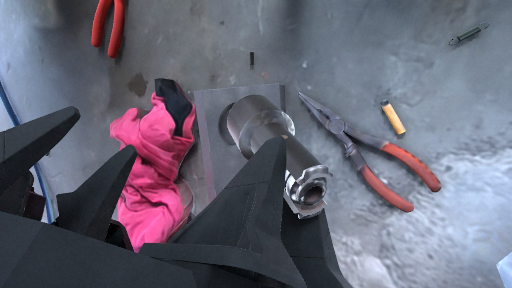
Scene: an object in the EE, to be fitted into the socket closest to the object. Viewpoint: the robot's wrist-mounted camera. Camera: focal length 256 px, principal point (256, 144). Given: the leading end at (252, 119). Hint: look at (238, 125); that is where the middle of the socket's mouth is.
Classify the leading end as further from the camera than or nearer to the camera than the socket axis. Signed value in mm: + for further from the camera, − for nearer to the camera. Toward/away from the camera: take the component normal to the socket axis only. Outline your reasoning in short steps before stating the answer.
Leading end at (252, 119), socket at (238, 125)
Gap along the axis ≈ 37.4 mm
Pushed straight in, it lands at (227, 117)
Its miss has a component of 11.6 px nearer to the camera
Scale that way ≈ 0.99 px/mm
Offset = 11.6 / 0.99 = 11.7 mm
Answer: -11.7
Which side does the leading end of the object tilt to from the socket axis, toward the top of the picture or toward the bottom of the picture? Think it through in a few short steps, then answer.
Leading end at (252, 119)
50 mm back along its center line: (279, 153)
If it were straight, that would be at (300, 124)
The difference has a component of 31.1 px toward the bottom of the picture
At about 1.7 px/mm, that's 31.1 / 1.7 = 18.3 mm
Its tail end leans asin(18.3 / 50) = 21° that way, so its leading end points toward the top of the picture
Answer: up
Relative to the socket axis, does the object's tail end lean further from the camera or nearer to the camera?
nearer
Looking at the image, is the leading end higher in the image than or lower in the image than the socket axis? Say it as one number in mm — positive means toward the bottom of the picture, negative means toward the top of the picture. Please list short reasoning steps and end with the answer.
Leading end at (252, 119), socket at (238, 125)
Gap along the axis ≈ 37.4 mm
Pushed straight in, it lands at (227, 117)
Its miss has a component of 6.6 px toward the top of the picture
Scale that way ≈ 1.14 px/mm
Offset = 6.6 / 1.14 = 5.8 mm
Answer: -5.8
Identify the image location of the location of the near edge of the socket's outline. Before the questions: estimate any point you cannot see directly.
(218, 122)
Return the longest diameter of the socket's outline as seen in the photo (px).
46
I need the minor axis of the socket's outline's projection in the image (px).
39
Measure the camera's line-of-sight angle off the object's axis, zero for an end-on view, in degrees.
31
